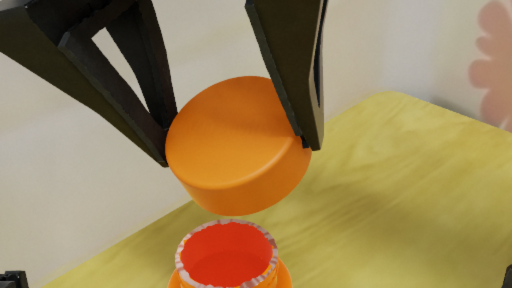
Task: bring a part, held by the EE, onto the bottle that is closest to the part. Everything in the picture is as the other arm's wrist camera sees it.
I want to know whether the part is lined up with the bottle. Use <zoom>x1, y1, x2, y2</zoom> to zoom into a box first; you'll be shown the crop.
<zoom>90, 8, 370, 288</zoom>
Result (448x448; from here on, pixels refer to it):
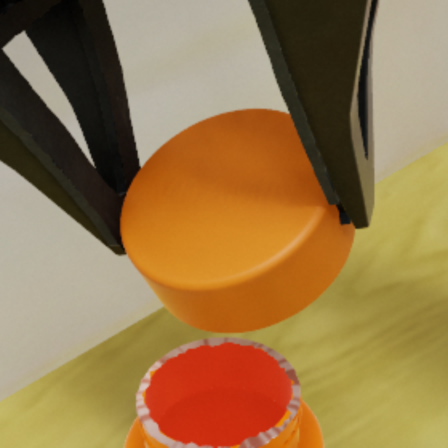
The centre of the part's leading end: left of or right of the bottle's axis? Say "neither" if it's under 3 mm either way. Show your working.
Lower end at [250, 239], bottle at [219, 390]
Gap along the axis ≈ 36.3 mm
Pushed straight on, it lands at [257, 355]
Its miss has a component of 40.3 px right
Scale that way ≈ 4.0 px/mm
Offset = 40.3 / 4.0 = 10.1 mm
=> right
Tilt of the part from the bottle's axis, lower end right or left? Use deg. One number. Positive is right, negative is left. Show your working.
Lower end at [250, 239]
10 mm back along its center line: [235, 213]
If it were straight, that would be at [248, 202]
The difference has a component of 13.6 px left
At about 4.44 px/mm, that's 13.6 / 4.44 = 3.1 mm
Its top leans asin(3.1 / 10) = 18° that way, so its lower end points right
=> 18
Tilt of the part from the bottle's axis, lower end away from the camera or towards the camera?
away
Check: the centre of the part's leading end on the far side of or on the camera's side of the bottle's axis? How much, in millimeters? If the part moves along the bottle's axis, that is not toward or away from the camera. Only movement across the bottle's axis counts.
far side, 11.3 mm
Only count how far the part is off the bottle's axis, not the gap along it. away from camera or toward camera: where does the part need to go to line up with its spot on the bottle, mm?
toward camera, 11.3 mm
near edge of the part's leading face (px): [269, 327]
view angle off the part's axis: 41 degrees
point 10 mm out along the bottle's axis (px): [216, 359]
